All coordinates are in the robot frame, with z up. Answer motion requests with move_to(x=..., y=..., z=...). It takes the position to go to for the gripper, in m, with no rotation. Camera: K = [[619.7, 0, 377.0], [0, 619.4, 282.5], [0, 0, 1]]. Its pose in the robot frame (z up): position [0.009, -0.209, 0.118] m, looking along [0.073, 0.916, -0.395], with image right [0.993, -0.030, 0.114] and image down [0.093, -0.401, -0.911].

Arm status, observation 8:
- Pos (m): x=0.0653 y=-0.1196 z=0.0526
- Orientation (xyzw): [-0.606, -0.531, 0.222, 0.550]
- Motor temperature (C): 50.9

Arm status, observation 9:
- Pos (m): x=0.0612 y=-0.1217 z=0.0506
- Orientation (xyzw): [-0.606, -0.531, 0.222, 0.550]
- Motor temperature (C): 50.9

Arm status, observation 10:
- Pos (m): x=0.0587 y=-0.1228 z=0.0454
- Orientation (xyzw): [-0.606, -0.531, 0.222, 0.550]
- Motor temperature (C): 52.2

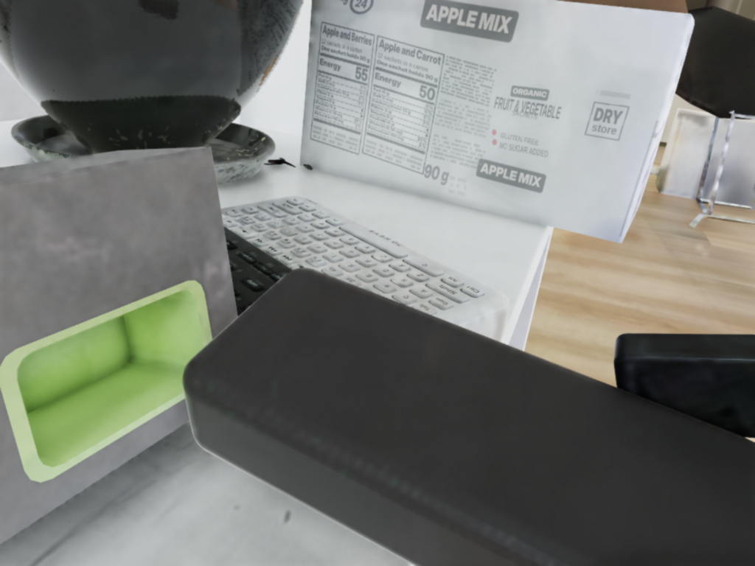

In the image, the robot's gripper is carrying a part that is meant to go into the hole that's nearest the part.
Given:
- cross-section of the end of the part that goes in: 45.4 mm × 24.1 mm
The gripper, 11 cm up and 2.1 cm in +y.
move_to(x=0.0587, y=-0.1018, z=0.1554)
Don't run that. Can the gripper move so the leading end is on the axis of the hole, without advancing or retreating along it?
move_to(x=0.0489, y=-0.1394, z=0.0449)
